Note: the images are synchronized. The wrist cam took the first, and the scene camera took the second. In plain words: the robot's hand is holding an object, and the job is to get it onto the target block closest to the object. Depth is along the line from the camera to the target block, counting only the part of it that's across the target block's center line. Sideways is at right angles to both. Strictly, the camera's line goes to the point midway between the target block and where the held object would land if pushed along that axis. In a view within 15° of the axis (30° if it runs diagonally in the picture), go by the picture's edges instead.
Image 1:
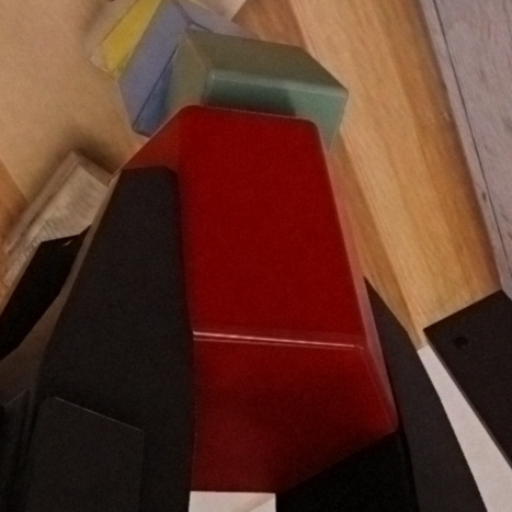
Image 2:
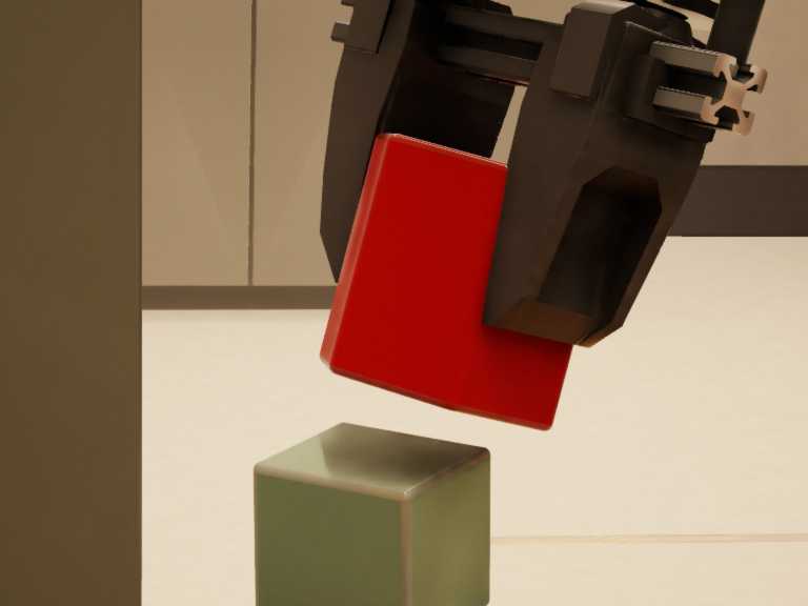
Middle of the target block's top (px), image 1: [265, 150]
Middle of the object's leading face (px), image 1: [230, 191]
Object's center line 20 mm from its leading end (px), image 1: [233, 289]
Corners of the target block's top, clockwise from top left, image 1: [208, 69], [353, 91], [314, 221], [173, 210]
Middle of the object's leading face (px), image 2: [431, 396]
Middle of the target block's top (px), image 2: [373, 453]
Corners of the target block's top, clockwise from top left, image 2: [250, 459], [341, 417], [494, 446], [409, 492]
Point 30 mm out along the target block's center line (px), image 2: [378, 276]
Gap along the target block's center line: 10.3 mm
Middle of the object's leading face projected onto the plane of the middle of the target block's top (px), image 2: [429, 456]
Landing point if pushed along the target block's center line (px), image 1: [219, 163]
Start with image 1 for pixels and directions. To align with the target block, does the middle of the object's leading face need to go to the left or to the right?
Right
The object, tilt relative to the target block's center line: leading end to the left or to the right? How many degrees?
16° right
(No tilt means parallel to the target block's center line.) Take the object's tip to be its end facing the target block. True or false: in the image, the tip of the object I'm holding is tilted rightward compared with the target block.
True
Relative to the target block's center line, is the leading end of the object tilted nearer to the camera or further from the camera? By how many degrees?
10° nearer
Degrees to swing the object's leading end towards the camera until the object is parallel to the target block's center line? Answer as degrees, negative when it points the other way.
-10
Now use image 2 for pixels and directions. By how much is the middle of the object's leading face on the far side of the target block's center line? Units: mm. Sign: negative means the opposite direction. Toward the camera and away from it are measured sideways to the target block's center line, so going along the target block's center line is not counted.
-0.8
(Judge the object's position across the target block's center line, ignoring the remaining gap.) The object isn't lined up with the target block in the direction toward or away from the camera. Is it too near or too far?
Too near
